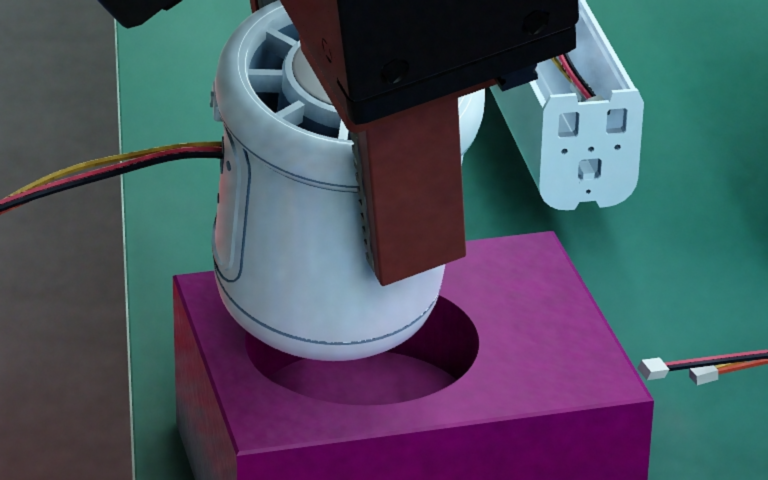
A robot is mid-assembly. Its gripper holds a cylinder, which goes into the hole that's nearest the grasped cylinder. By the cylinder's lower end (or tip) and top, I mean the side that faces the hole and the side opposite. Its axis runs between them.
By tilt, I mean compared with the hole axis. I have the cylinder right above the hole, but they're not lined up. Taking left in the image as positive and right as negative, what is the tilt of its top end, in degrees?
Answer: -5°
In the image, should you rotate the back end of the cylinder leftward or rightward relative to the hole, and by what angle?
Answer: Leftward, 5°
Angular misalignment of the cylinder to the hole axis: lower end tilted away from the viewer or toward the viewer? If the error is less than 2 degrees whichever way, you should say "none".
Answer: Away
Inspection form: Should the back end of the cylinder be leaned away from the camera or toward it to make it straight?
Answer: The back end should be leaned 12° away from the camera.
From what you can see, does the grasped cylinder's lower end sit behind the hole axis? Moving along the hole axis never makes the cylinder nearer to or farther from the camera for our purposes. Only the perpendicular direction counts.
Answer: Yes
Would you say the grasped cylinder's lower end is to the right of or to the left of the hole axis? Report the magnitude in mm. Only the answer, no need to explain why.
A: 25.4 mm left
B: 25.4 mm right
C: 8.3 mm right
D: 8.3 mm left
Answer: D
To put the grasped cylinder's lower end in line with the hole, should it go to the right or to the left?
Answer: Right
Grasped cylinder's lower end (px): (325, 287)
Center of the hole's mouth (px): (362, 339)
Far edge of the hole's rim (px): (362, 277)
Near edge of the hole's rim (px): (362, 406)
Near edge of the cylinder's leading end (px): (322, 364)
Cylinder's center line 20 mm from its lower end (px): (333, 222)
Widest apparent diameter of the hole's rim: 234 px
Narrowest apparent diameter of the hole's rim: 126 px
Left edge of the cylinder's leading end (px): (218, 279)
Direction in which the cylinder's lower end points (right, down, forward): [-0.10, 0.72, 0.68]
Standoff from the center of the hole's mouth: 12.6 mm
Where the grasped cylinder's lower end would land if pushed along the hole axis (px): (325, 334)
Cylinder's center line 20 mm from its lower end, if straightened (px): (326, 210)
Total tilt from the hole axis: 13 degrees
